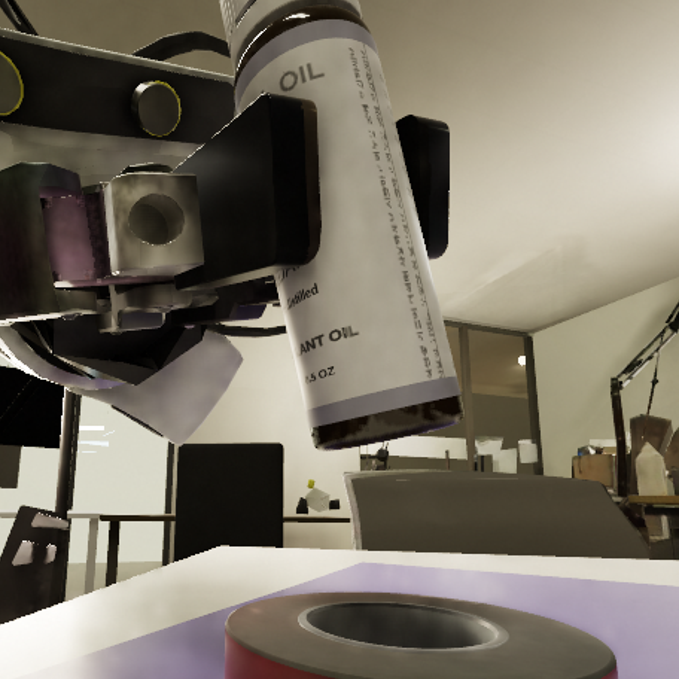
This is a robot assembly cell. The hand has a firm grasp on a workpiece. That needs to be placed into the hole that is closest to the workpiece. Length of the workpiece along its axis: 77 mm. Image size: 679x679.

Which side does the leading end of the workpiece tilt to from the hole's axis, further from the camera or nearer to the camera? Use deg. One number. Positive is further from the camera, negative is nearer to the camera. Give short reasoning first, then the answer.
If it were straight, the workpiece would be seen about 97° from end-on
It's seen about 87° from end-on
Its upper end leans 97 - 87 = 10° nearer to the camera, so its leading end points further from the camera
So: 10

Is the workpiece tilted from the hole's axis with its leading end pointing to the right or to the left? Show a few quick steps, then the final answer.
Leading end at (387, 437)
50 mm back along its center line: (317, 136)
If it were straight, that would be at (378, 153)
The difference has a component of 58.3 px to the left
At about 6.12 px/mm, that's 58.3 / 6.12 = 9.5 mm
Its upper end leans asin(9.5 / 50) = 11° that way, so its leading end points to the right
So: Right

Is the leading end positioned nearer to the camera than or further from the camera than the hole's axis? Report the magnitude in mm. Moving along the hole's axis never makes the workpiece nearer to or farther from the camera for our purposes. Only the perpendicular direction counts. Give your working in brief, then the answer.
Leading end at (387, 437), hole at (395, 622)
Gap along the axis ≈ 27.7 mm
Pushed straight in, it lands at (393, 623)
Its miss has a component of 1.4 px nearer to the camera
Scale that way ≈ 1.59 px/mm
Offset = 1.4 / 1.59 = 0.9 mm
So: 0.9 mm nearer

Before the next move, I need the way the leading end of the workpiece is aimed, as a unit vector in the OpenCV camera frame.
[0.22, 0.98, -0.05]
